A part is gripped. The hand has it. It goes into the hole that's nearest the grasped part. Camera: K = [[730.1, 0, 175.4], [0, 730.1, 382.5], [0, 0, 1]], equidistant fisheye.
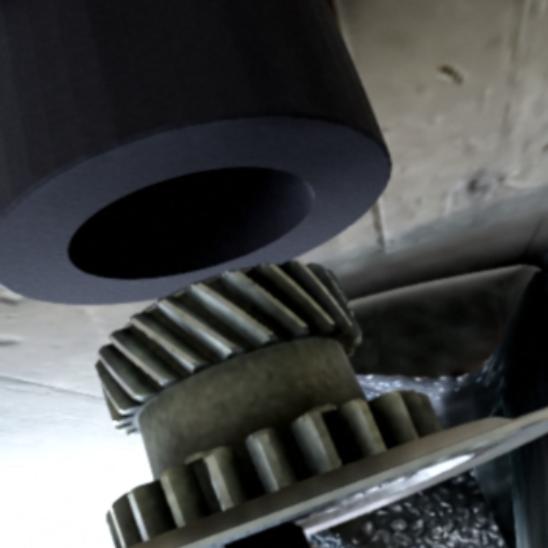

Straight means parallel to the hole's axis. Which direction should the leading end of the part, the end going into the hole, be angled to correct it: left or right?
right

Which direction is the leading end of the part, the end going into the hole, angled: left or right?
left

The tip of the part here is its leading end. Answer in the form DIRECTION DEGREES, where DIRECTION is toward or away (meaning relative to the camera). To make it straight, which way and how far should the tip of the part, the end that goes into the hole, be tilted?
toward 4.8

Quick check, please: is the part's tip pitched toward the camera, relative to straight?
No

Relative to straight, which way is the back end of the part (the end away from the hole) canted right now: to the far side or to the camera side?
Camera side
